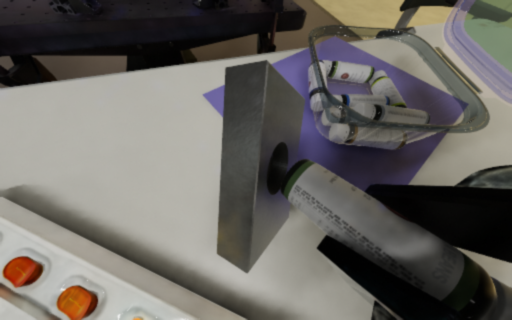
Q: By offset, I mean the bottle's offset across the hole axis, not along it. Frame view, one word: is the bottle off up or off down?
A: down
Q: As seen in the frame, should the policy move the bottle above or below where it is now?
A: Above
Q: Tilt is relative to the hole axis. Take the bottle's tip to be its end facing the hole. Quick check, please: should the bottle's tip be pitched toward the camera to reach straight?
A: Yes
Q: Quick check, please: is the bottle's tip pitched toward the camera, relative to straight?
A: No
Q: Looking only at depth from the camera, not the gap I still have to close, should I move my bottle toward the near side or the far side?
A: Toward the near side.
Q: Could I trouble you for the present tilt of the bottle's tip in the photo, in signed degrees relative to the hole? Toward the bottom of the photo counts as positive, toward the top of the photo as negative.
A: -23°
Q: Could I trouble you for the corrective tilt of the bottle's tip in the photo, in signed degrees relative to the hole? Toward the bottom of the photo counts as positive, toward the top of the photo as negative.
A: +23°
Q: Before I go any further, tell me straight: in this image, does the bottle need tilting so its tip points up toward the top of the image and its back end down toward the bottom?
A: No
